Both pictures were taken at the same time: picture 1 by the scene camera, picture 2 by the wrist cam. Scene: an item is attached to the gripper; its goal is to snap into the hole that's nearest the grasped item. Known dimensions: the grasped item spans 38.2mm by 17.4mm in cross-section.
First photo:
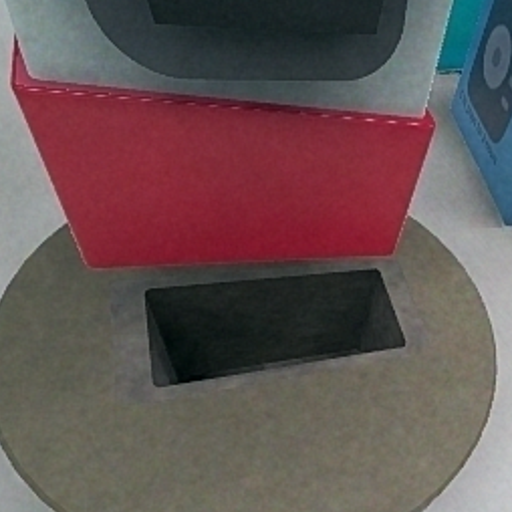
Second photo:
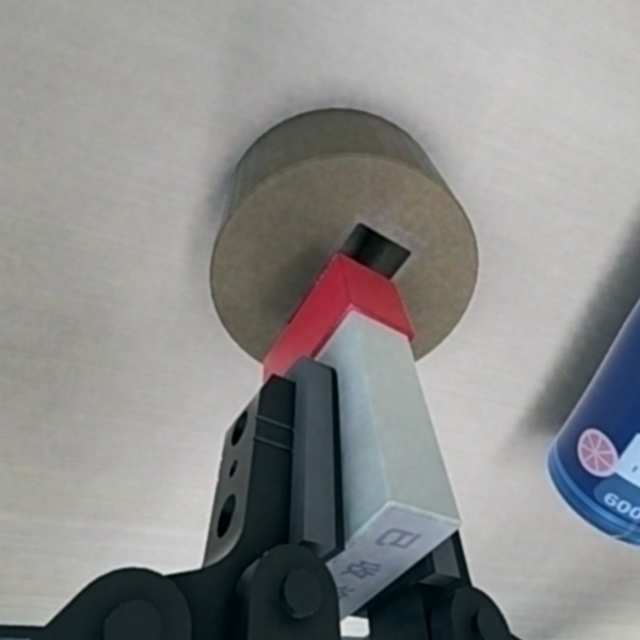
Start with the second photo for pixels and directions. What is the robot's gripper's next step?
Swing the item's back end 2.2 deg away from the camera, pivoting on its leading end. Move the item 6.9 mm right and 1.7 mm away from the camera. Then guide it straight in.
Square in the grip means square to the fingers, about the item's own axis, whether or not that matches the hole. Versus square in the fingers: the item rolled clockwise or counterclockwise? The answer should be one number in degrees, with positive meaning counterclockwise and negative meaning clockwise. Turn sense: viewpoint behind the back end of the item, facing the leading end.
+0.2
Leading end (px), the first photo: (251, 216)
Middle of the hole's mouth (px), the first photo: (283, 319)
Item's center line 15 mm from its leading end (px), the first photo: (250, 118)
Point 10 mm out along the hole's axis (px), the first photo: (282, 281)
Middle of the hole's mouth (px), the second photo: (346, 290)
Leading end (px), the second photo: (326, 325)
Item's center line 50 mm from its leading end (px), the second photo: (350, 489)
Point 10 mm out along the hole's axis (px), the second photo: (350, 310)
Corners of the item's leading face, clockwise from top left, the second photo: (337, 251), (396, 283), (317, 385), (261, 363)
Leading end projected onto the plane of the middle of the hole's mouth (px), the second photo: (322, 288)
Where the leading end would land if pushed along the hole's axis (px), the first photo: (256, 291)
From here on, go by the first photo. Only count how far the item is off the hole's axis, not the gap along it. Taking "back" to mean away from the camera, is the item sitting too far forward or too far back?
too far back
